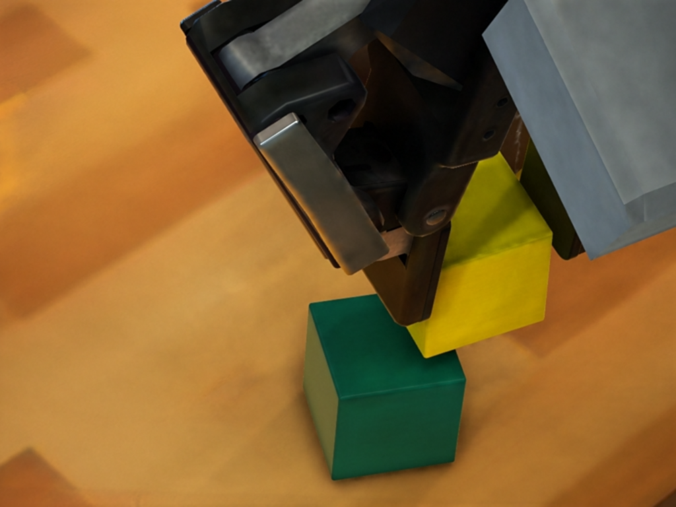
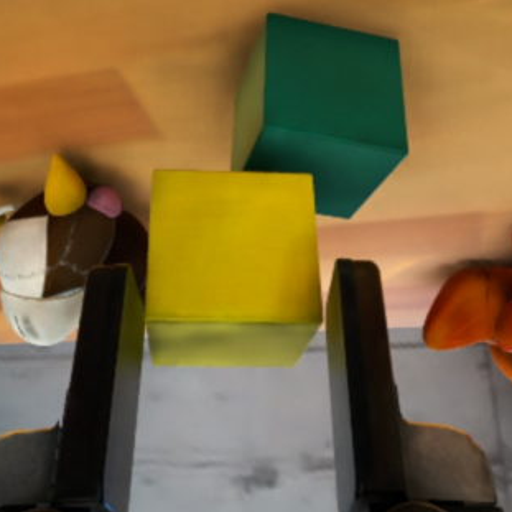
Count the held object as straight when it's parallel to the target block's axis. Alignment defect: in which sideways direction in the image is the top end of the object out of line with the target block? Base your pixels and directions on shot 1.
Left
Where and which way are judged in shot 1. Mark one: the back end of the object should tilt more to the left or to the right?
right
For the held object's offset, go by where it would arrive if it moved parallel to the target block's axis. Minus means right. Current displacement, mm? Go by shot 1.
-14.4 mm
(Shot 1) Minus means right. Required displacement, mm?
14.4 mm
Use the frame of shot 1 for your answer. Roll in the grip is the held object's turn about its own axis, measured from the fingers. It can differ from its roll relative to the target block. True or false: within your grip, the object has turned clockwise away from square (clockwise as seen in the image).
True
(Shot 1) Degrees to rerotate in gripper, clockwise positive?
-5.8°
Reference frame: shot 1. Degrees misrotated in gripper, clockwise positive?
+5.8°
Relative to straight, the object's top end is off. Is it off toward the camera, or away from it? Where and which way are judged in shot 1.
toward
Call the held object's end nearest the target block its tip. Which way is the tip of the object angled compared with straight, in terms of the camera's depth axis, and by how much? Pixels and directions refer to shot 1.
Away from the camera, 2.0°
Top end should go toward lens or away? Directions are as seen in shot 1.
away
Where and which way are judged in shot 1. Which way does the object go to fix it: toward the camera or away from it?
Toward the camera, 9.1 mm.
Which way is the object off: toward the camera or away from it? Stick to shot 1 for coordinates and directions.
Away from the camera, 9.1 mm.
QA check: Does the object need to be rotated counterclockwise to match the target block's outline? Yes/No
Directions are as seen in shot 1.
No
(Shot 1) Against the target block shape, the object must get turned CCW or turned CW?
CW
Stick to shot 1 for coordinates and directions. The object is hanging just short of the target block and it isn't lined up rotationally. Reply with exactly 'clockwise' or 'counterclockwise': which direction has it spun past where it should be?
counterclockwise
